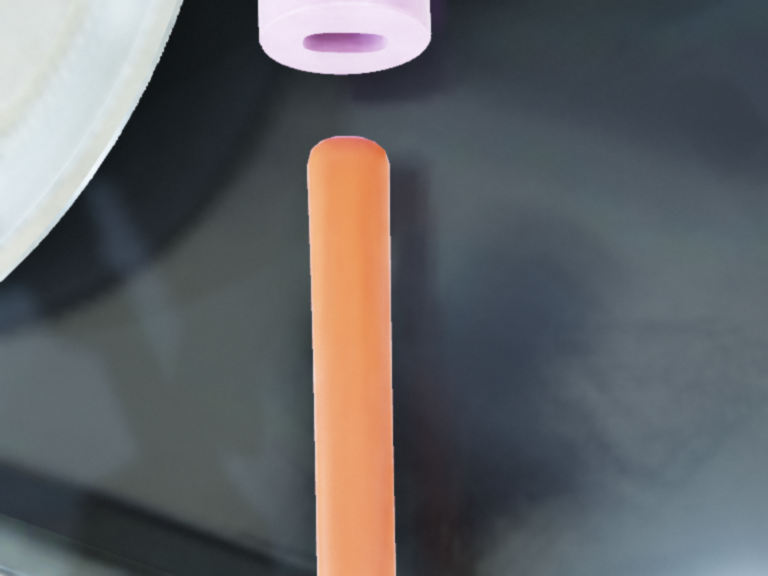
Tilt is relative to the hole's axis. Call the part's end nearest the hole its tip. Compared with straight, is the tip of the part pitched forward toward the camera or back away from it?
The tip is pitched back away from the camera.

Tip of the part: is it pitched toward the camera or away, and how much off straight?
Away, 10.0°

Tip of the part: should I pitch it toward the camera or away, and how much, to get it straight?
Toward, 10.0°
